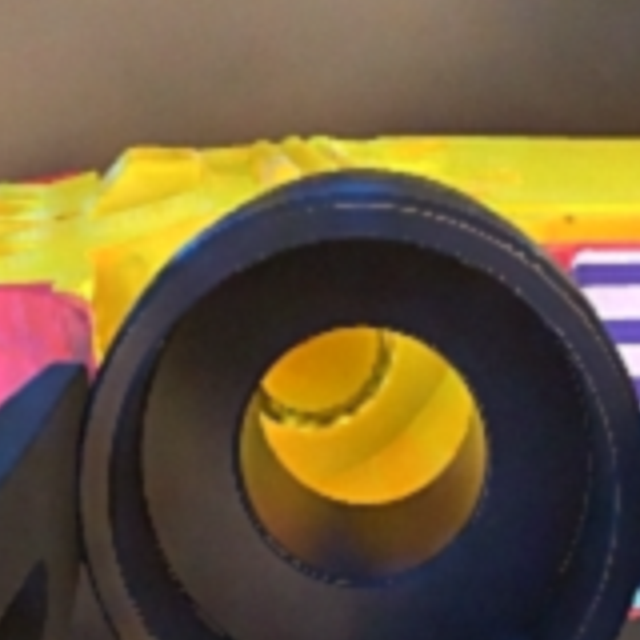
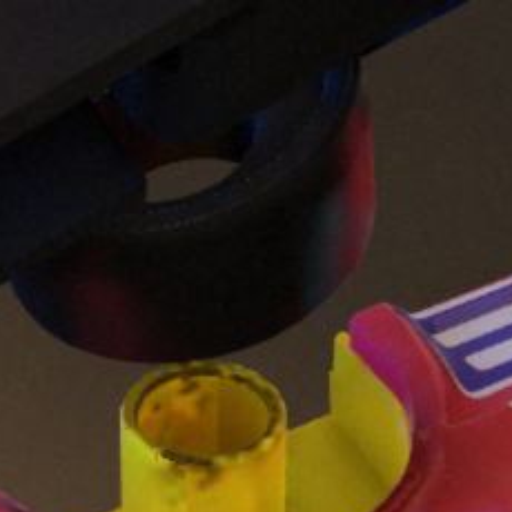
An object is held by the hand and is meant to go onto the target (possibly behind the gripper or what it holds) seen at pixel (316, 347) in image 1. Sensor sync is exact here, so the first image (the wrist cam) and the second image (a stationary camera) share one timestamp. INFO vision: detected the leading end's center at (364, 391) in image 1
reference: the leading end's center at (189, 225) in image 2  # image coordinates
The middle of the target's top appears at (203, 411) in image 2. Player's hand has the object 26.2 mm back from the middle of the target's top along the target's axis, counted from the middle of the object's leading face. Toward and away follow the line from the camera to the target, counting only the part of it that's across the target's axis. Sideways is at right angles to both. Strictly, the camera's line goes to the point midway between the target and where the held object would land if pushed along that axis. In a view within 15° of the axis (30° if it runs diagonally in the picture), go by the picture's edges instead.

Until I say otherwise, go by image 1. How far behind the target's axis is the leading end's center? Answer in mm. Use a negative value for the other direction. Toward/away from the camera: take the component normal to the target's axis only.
-2.7

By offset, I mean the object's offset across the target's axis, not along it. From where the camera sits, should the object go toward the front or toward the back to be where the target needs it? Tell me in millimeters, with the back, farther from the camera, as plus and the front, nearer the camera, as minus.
+2.7 mm

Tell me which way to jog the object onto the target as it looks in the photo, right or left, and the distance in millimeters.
Left, 1.9 millimeters

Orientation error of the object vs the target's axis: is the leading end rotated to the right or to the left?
Right
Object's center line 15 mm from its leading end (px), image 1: (362, 452)
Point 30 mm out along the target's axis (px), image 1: (370, 439)
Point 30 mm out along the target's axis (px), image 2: (203, 215)
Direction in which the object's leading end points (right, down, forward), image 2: [0.23, 0.66, 0.72]
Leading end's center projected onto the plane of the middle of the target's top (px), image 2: (189, 396)
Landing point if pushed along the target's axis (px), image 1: (317, 319)

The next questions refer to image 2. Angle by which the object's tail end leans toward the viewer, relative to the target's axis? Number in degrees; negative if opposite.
8
